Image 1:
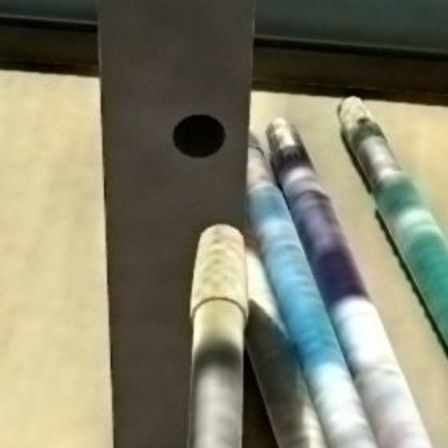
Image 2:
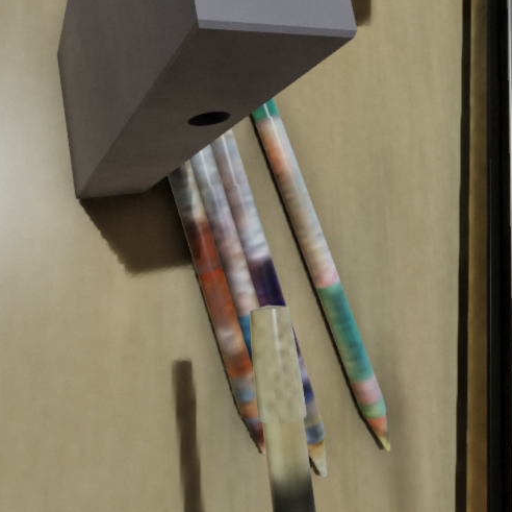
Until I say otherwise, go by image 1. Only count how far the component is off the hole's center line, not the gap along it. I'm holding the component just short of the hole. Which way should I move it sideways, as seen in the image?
Left.
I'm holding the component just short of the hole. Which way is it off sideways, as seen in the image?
Right.
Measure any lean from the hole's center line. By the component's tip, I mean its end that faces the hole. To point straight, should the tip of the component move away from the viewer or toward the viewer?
toward
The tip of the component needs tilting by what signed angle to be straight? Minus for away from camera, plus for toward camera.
+4°
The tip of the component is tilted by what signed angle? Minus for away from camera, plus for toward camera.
-4°
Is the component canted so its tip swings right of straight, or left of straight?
Right
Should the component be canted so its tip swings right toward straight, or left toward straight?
Left
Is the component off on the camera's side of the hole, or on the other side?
the camera's side
